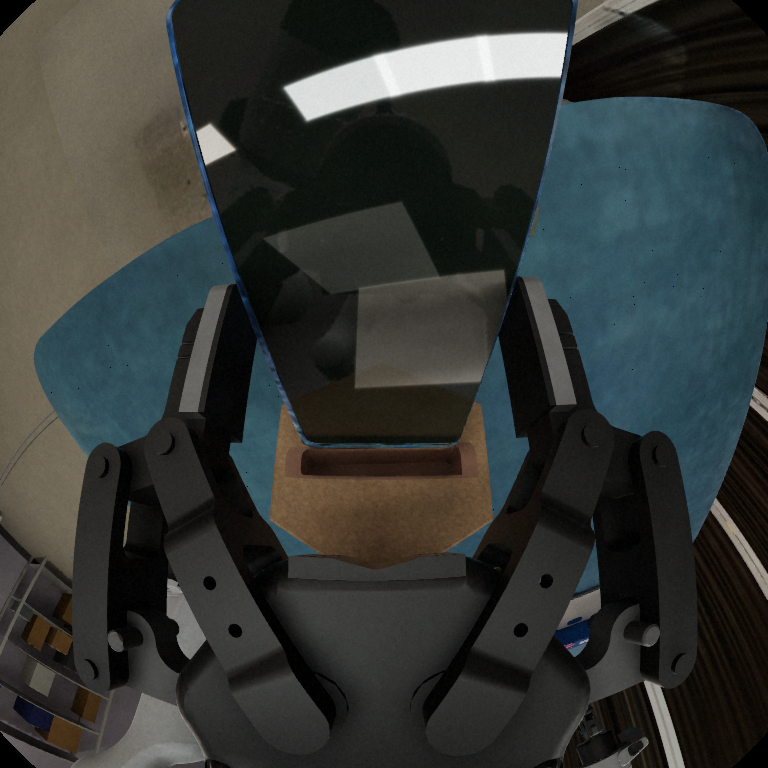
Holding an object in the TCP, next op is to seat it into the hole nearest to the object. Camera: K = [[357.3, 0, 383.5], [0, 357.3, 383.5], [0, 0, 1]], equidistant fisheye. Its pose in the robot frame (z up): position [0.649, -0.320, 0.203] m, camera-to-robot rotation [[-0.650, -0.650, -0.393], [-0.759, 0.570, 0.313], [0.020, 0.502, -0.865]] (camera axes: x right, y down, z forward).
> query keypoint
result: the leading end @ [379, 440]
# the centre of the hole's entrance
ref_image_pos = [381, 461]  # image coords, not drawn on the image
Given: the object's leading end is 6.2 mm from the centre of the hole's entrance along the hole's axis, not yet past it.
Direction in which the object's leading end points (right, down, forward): [0.00, 0.58, 0.81]
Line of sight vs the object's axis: 26°

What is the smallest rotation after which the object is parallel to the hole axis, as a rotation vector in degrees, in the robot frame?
[-4, -5, 0]
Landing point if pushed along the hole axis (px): [379, 445]
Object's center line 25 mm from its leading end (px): [378, 413]

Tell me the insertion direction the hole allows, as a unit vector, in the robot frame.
[-0.66, 0.55, -0.52]

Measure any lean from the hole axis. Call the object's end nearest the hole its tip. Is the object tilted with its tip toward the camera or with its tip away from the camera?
It's tilted 7° with its tip toward the camera.

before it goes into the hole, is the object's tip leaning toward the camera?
yes
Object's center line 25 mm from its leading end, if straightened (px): [378, 420]

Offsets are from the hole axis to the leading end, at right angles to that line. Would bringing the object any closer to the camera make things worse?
No

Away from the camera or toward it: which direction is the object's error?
Away from the camera.
